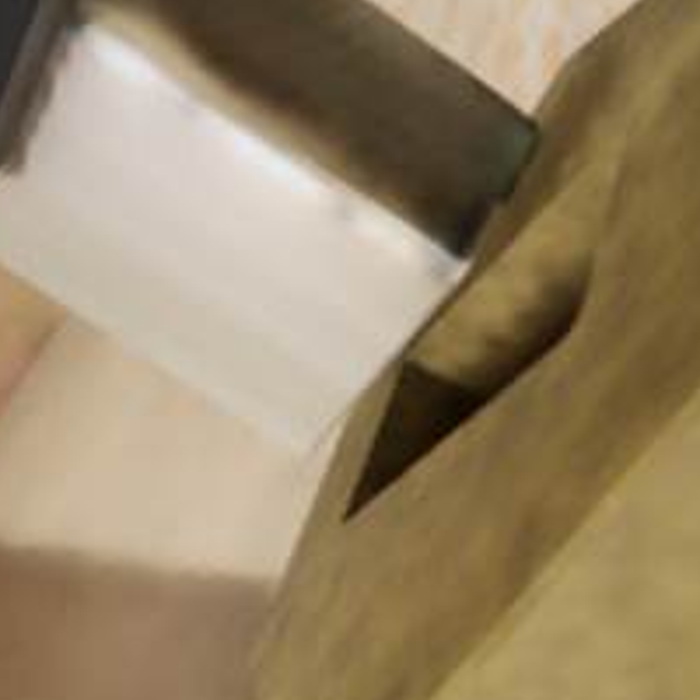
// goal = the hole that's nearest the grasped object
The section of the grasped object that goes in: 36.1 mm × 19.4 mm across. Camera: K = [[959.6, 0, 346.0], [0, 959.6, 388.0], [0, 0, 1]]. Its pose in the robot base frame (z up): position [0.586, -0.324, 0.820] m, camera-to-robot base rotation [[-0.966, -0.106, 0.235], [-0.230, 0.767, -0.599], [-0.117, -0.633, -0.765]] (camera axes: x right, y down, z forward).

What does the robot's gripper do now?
Swing the grasped object's back end 4° toward the bottom of the picture and 5° toward the viewer, pivoting on its leading end. Roll it 3° anticlockwise, as seen from its back end. Shift the grasped object 5.6 mm toward the viewer. Then push it straight in.
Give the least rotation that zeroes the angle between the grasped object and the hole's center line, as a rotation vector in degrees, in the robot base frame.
[-4, -1, 6]
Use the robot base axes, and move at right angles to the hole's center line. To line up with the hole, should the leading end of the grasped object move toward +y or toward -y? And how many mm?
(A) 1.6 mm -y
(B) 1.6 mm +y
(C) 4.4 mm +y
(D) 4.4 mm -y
C
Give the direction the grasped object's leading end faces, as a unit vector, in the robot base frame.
[-0.85, 0.19, -0.49]
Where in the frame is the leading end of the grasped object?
(417, 307)
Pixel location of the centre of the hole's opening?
(468, 345)
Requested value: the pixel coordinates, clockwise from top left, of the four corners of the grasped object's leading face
(560, 107), (466, 277), (304, 463), (387, 325)
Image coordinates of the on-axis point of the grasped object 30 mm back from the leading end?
(125, 113)
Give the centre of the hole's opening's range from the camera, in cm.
8.0 cm
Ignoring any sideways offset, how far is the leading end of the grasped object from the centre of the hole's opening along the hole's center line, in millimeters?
4.4 mm
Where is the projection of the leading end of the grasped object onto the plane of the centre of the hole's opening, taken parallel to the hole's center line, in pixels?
(459, 331)
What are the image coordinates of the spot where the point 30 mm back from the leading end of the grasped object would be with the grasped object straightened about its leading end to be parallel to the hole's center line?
(106, 130)
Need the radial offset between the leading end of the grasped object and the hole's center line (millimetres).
5.7 mm
